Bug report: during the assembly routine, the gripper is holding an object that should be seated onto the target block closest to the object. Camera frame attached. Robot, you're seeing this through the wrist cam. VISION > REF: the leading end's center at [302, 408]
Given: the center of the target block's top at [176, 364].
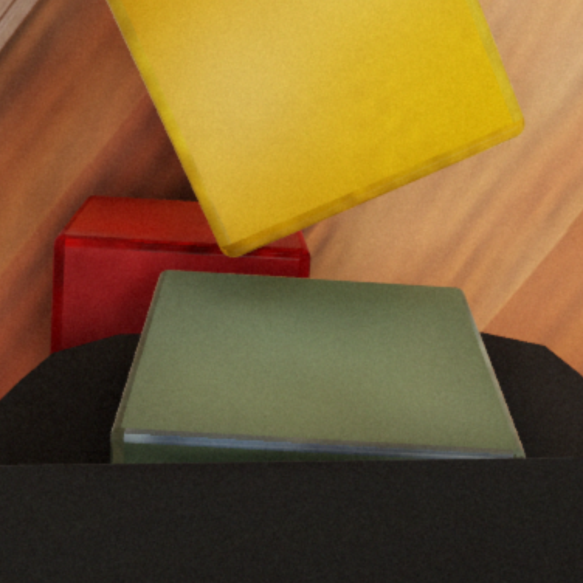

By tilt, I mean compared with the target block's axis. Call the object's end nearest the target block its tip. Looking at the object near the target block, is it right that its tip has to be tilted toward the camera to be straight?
No
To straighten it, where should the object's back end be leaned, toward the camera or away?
It should be leaned toward the camera.
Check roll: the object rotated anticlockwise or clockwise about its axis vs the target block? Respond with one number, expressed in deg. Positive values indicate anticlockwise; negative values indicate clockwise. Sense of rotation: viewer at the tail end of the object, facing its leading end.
1
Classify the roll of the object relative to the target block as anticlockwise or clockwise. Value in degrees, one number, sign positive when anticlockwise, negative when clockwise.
1
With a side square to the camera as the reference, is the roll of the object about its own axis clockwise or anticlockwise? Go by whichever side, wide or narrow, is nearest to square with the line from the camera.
clockwise
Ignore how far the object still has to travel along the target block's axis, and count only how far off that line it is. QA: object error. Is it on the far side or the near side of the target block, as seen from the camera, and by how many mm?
Near side, 1.6 mm
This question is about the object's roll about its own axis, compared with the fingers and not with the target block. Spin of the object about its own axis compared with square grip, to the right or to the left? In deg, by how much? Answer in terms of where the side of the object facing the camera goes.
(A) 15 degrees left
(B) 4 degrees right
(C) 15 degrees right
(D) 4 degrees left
B
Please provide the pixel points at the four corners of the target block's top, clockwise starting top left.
[52, 234], [312, 250], [294, 485], [44, 475]
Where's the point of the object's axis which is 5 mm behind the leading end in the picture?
[303, 436]
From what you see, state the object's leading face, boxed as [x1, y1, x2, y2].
[154, 266, 465, 536]
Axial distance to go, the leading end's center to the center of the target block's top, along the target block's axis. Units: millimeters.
19.8 mm
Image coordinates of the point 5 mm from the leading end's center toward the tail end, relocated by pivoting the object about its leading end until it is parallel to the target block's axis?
[306, 427]
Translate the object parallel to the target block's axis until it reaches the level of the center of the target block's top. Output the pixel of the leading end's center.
[291, 347]
